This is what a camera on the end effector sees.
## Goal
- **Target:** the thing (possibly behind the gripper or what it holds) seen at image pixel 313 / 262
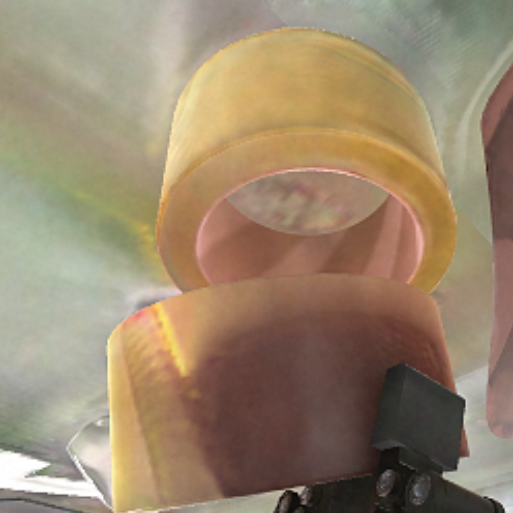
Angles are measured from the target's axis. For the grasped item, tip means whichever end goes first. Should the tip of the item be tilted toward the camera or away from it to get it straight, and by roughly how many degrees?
Away from the camera, 15°
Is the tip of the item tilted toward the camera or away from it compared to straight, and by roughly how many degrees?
Toward the camera, 15°
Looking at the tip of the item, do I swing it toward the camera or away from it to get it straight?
Away
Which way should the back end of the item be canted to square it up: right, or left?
It should be canted left.
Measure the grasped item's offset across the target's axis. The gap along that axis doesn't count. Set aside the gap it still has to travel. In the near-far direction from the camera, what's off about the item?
It's too near the camera.
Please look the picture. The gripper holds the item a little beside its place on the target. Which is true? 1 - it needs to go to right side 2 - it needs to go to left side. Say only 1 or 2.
1
